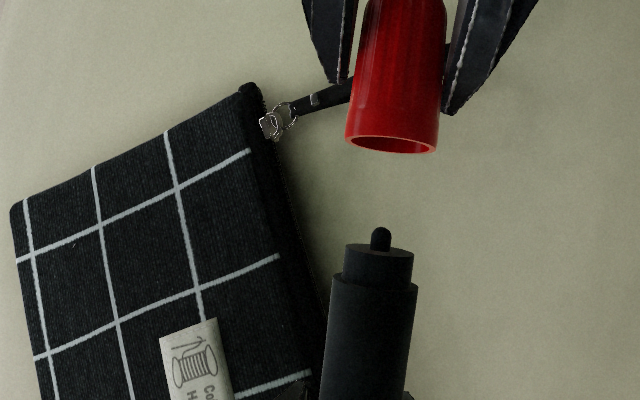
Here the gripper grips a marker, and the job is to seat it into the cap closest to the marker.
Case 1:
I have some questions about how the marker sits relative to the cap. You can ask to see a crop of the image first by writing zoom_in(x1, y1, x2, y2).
zoom_in(170, 40, 530, 400)
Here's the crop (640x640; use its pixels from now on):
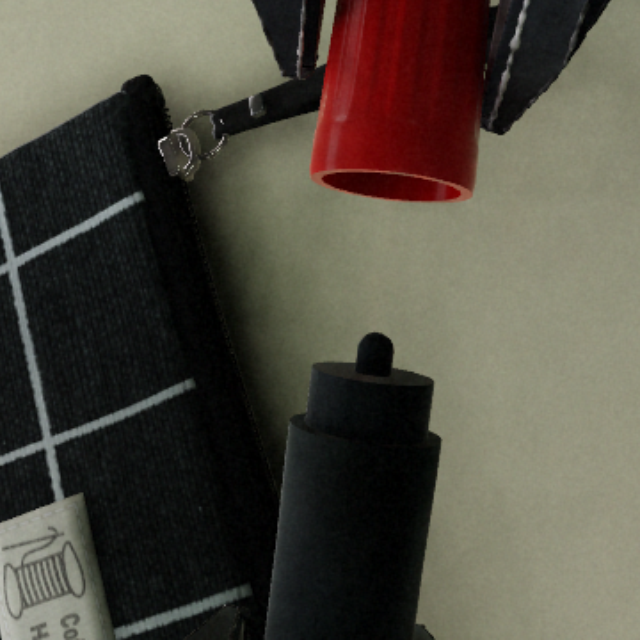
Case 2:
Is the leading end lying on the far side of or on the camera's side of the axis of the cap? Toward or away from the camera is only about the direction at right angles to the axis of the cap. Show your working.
Leading end at (377, 332), cap at (390, 186)
Gap along the axis ≈ 16.9 mm
Pushed straight in, it lands at (394, 197)
Its miss has a component of 10.3 px away from the camera
Scale that way ≈ 1.43 px/mm
Offset = 10.3 / 1.43 = 7.2 mm
Final answer: far side
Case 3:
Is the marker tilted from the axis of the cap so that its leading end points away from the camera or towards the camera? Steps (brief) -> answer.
If it were straight, the marker would be seen about 87° from end-on
It's seen about 97° from end-on
Its rear end leans 97 - 87 = 10° away from the camera, so its leading end points towards the camera
Final answer: towards
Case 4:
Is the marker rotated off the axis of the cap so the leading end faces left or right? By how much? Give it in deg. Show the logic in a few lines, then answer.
Leading end at (377, 332)
30 mm back along its center line: (347, 567)
If it were straight, that would be at (348, 577)
The difference has a component of 2.0 px left
At about 8.16 px/mm, that's 2.0 / 8.16 = 0.2 mm
Its rear end leans asin(0.2 / 30) = 0° that way
Final answer: 0°
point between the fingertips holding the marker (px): (338, 619)
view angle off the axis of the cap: 80°
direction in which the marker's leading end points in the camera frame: [0.12, -0.99, -0.09]
